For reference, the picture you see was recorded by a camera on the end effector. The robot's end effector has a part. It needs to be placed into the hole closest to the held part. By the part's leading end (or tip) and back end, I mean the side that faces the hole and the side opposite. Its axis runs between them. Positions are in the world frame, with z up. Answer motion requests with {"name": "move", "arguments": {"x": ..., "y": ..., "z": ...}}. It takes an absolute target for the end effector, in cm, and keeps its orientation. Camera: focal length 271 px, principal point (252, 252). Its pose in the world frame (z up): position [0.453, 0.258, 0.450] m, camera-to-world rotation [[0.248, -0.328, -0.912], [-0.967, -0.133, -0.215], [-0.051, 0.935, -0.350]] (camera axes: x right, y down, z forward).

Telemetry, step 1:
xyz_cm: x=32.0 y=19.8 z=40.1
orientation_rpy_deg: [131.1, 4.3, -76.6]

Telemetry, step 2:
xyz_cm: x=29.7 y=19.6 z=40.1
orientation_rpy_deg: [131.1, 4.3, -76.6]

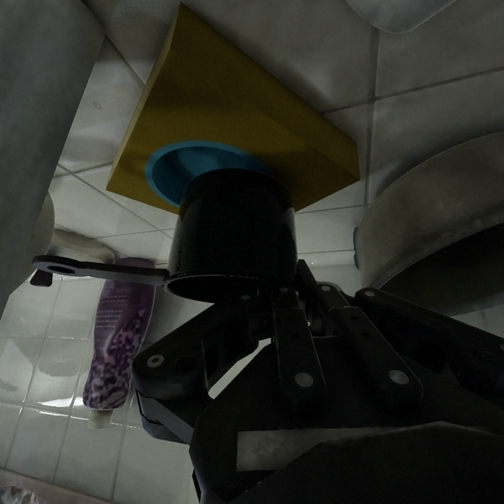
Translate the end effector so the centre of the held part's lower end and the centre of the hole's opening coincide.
{"name": "move", "arguments": {"x": 29.4, "y": 21.4, "z": 39.3}}
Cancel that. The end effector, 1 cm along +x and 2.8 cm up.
{"name": "move", "arguments": {"x": 30.7, "y": 19.6, "z": 42.9}}
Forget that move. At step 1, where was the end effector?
x=32.0 y=19.8 z=40.1
